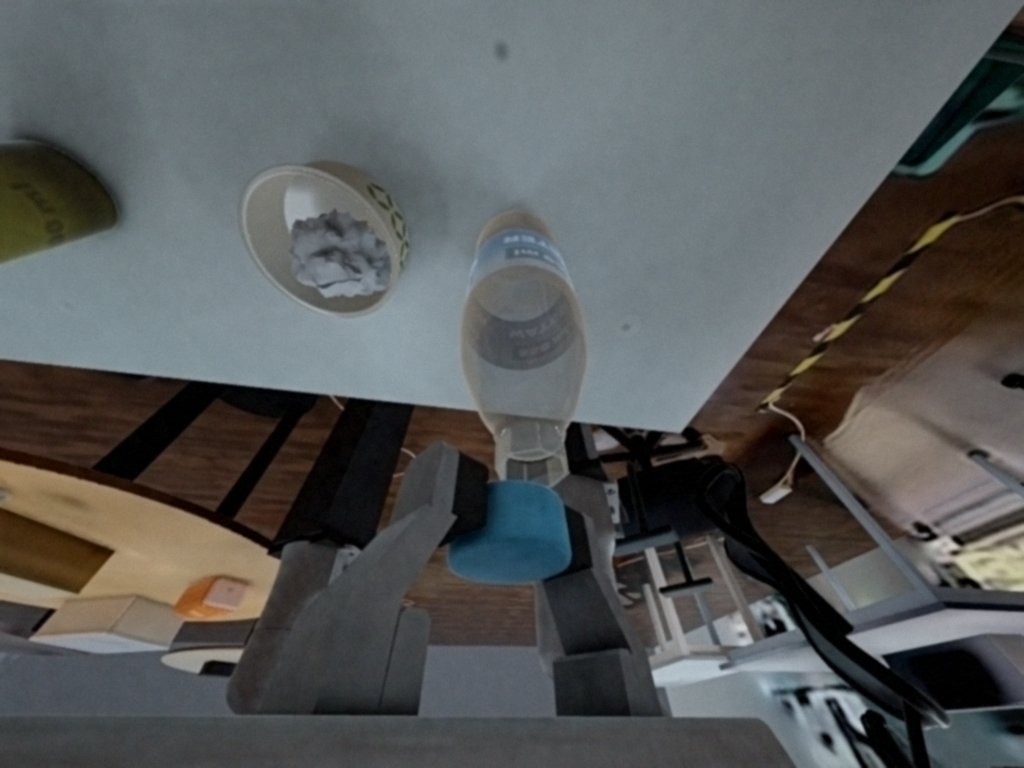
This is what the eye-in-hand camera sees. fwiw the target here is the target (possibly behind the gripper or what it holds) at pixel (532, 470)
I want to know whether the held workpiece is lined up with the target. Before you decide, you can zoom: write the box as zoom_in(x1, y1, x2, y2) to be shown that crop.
zoom_in(390, 370, 630, 610)
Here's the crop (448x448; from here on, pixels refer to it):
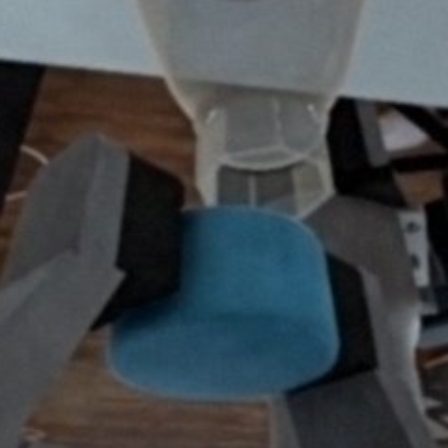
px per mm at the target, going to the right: 5.5
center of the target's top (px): [265, 188]
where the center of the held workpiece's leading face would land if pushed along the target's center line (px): [220, 161]
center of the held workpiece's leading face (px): [220, 257]
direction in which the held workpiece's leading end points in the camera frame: [-0.03, -0.67, 0.75]
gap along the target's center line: 17.4 mm
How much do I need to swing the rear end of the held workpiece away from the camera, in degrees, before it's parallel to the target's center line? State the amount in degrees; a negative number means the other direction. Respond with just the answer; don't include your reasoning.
-0.6
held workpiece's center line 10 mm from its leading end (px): [222, 326]
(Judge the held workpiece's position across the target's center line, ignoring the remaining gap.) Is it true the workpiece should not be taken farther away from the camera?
No
